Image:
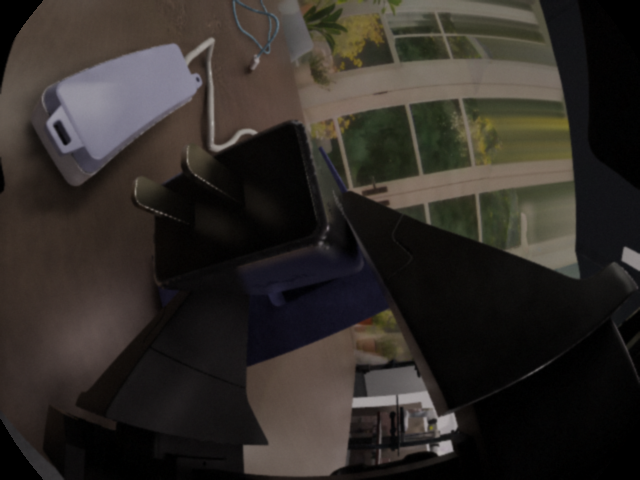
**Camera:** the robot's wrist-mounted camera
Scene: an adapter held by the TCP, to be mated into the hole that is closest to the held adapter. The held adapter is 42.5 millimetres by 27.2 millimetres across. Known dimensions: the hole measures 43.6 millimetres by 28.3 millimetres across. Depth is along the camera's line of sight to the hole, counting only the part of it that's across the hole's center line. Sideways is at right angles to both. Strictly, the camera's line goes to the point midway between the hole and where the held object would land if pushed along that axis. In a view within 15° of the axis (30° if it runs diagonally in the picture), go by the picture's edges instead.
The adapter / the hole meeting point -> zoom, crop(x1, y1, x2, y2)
crop(100, 110, 410, 420)
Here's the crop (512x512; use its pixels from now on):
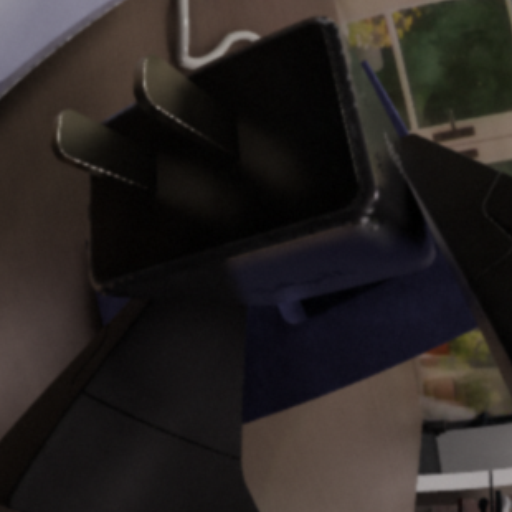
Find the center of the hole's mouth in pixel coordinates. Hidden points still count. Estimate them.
(336, 245)
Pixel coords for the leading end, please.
(335, 231)
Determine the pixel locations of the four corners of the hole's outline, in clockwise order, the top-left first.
(251, 235), (387, 160), (436, 256), (287, 328)
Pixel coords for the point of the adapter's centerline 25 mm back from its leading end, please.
(287, 207)
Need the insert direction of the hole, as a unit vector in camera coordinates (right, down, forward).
[0.25, 0.20, 0.95]
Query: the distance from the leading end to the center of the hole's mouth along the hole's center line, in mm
12.6
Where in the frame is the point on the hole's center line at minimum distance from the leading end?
(320, 238)
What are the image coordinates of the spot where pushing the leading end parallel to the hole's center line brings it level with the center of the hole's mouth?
(350, 239)
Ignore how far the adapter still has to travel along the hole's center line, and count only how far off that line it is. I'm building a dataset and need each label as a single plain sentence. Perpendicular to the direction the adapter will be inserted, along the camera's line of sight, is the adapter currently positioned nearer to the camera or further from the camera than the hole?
It is positioned nearer to the camera.
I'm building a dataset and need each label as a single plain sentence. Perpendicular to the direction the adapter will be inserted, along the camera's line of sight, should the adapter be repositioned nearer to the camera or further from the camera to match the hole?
It should be repositioned further from the camera.
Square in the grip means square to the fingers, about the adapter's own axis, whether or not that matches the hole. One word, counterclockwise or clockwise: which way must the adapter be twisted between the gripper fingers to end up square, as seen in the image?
counterclockwise
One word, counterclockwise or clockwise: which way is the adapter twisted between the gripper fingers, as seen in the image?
clockwise
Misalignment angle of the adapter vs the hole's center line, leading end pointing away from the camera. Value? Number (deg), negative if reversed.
-1
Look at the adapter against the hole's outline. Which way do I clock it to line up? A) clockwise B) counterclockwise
B
